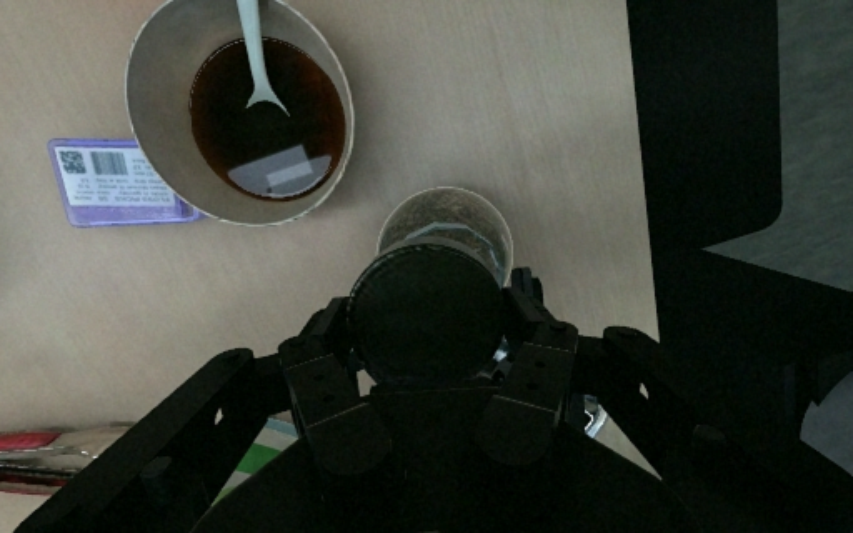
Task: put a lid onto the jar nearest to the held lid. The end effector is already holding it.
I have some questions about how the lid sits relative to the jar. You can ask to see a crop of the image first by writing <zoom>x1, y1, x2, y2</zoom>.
<zoom>280, 140, 590, 450</zoom>
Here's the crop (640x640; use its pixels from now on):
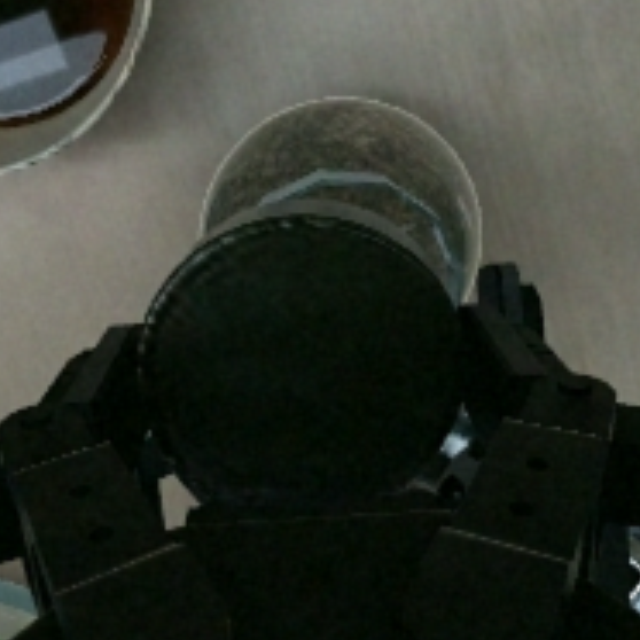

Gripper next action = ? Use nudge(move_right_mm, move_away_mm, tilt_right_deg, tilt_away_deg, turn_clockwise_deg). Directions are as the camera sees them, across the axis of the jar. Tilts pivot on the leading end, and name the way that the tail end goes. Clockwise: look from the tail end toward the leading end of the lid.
nudge(10.7, -1.8, 0, 0, 0)

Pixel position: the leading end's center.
(305, 345)

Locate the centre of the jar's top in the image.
(343, 299)

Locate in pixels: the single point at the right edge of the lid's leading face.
(454, 320)

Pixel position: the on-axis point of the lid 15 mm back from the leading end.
(308, 374)

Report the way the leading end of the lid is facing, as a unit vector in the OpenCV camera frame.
[-0.03, -0.28, 0.96]

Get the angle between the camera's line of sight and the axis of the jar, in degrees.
19.8°

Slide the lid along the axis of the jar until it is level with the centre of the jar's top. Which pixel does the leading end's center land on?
(302, 313)
